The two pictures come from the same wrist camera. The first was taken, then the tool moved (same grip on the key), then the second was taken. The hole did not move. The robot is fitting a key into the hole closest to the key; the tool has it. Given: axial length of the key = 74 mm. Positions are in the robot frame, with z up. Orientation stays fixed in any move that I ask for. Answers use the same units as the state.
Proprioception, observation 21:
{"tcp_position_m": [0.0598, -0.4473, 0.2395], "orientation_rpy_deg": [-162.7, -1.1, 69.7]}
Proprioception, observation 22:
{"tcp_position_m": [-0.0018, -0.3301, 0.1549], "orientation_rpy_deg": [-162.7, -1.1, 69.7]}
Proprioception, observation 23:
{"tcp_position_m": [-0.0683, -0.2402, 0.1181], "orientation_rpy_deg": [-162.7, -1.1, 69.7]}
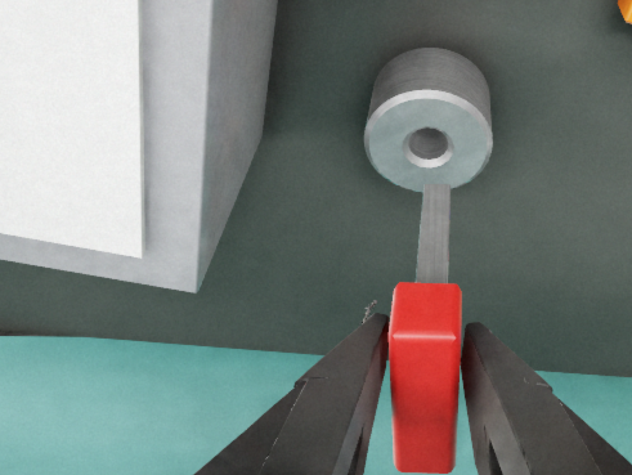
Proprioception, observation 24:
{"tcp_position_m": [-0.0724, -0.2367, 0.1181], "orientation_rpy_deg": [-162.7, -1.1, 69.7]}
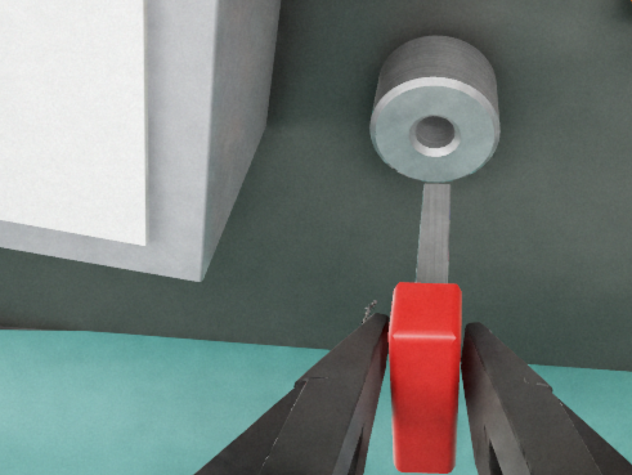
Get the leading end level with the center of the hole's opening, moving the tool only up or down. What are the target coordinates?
[-0.0724, -0.2367, 0.0888]
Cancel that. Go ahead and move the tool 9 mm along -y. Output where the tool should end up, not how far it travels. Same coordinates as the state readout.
[-0.0724, -0.2457, 0.1181]
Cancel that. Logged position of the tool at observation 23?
[-0.0683, -0.2402, 0.1181]
